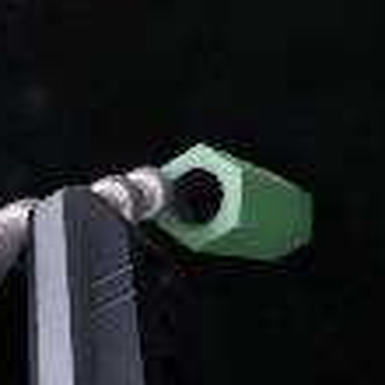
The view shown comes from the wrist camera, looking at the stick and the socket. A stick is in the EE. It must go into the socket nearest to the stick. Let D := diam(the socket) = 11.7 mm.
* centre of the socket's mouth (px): (196, 196)
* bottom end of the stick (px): (149, 192)
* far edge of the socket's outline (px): (172, 190)
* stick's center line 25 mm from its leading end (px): (98, 210)
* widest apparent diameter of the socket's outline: 58 px
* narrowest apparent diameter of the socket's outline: 52 px
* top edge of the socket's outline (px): (203, 168)
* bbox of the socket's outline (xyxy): [171, 168, 223, 225]
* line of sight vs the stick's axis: 23°
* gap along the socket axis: 3 mm
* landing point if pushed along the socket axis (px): (157, 194)
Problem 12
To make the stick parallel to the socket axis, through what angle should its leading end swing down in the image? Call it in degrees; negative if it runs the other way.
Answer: 12
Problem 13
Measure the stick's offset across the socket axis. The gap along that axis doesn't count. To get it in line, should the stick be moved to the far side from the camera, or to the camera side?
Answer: To the camera side, 9 mm.
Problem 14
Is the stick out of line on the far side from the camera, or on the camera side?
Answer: On the far side from the camera, 9 mm.
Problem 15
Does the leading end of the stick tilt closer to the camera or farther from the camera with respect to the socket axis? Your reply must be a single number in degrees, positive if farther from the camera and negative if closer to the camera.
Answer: 9
